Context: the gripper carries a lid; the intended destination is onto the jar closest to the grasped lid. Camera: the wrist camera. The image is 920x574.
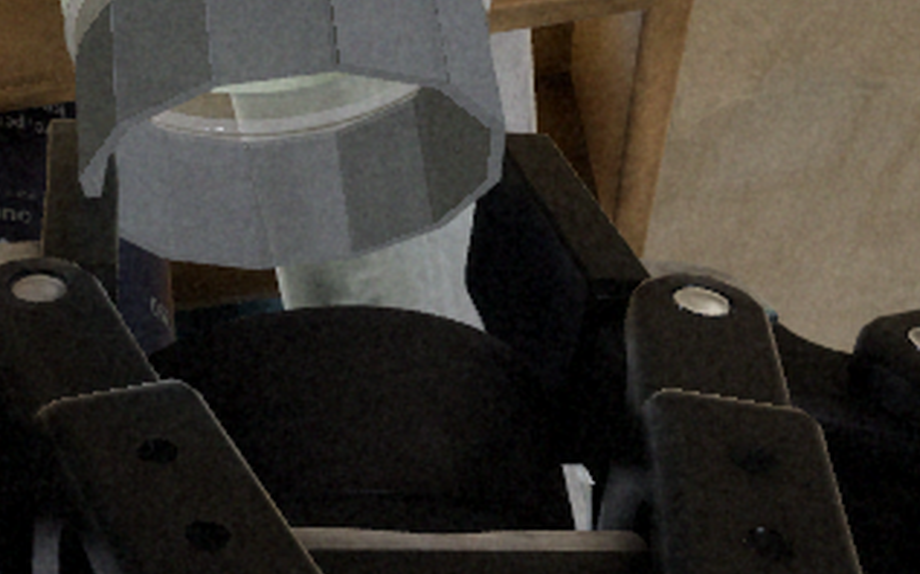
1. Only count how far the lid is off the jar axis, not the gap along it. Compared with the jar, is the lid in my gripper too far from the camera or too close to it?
It's too far from the camera.
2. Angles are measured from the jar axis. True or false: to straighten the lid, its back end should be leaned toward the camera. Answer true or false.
false
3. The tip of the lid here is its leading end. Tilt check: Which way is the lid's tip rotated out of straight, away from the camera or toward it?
The tip is rotated 12° away from the camera.
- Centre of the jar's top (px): (294, 179)
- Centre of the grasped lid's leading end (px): (314, 435)
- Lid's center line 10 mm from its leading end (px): (324, 521)
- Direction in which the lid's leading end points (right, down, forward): [-0.02, -0.76, 0.65]
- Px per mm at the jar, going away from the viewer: 4.6
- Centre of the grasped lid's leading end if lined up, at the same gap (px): (315, 368)
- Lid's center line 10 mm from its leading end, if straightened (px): (325, 528)
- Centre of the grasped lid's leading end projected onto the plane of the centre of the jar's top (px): (295, 263)
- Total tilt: 12 deg
